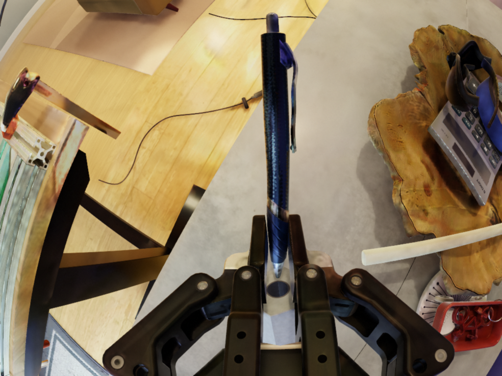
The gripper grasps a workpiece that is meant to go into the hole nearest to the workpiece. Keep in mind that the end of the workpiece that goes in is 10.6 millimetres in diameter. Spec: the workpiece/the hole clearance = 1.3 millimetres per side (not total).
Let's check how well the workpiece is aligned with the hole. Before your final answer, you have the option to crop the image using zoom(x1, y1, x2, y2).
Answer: zoom(230, 220, 330, 320)
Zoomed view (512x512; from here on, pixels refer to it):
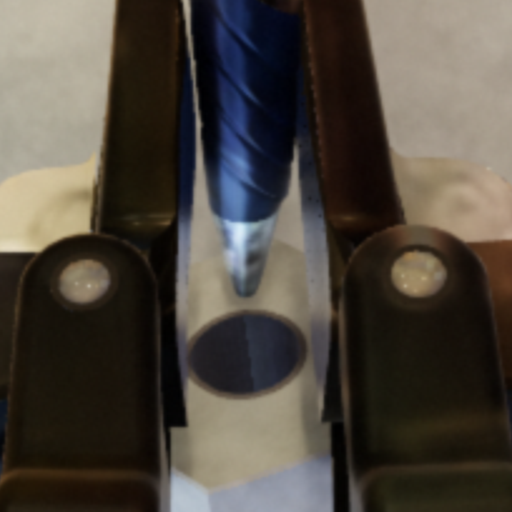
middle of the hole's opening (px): (245, 353)
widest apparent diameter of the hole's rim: 110 px
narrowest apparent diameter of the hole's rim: 78 px
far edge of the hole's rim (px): (240, 315)
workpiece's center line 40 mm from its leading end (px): (247, 19)
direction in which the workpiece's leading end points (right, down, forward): [0.05, 0.91, 0.41]
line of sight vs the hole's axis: 43.0°
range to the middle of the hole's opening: 15.9 cm
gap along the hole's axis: 0.0042 m
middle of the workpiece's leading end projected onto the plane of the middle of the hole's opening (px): (248, 312)
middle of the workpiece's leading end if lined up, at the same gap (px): (241, 330)

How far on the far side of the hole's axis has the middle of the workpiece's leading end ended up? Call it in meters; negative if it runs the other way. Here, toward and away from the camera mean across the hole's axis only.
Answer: 0.0070
